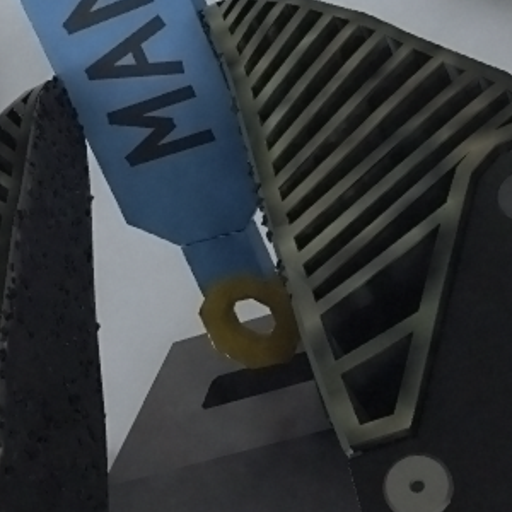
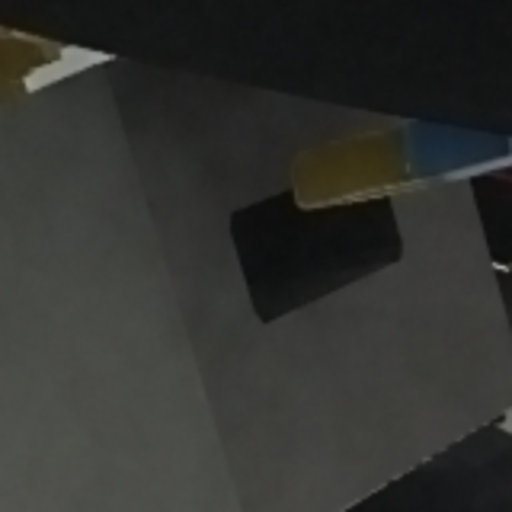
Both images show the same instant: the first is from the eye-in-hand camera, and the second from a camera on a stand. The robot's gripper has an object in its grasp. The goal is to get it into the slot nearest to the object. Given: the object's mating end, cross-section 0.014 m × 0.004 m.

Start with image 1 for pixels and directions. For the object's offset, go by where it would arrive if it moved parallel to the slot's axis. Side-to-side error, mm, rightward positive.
1.7 mm
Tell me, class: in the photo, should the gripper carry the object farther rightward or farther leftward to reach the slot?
It should carry it farther leftward.
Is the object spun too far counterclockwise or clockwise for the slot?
Clockwise
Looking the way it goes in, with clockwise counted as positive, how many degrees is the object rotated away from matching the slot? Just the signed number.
+9.8
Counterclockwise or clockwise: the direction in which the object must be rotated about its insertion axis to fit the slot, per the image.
counterclockwise
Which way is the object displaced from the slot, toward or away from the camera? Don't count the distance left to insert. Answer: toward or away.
toward
